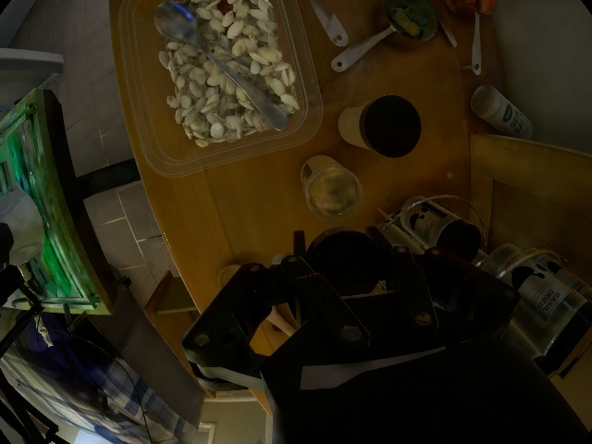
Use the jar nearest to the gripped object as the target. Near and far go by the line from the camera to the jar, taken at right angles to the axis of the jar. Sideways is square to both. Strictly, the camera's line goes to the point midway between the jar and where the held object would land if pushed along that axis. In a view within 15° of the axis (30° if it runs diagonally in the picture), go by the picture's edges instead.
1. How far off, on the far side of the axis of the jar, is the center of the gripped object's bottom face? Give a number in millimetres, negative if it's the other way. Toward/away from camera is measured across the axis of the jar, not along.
20.9
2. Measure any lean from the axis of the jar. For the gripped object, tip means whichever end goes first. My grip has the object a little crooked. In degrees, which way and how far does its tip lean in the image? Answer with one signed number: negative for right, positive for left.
5°
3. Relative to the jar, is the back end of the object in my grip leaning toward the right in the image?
Yes
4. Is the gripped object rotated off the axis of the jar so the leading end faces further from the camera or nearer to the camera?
Further
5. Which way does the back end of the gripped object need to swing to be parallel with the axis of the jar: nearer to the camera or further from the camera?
Further
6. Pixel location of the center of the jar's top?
(337, 200)
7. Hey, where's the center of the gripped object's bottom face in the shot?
(341, 262)
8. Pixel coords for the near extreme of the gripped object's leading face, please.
(323, 231)
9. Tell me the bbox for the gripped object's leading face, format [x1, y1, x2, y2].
[304, 226, 376, 295]
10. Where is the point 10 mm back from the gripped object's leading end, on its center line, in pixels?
(345, 268)
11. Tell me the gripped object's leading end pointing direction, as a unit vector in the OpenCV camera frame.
[-0.05, -0.19, 0.98]
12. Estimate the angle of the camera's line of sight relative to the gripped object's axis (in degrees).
24
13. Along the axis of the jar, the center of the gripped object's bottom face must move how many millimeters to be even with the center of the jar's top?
39.7 mm
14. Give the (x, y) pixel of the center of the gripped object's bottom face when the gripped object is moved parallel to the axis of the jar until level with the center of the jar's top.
(329, 234)
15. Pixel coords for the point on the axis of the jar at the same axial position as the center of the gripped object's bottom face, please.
(352, 221)
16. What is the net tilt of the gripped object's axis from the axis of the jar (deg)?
11
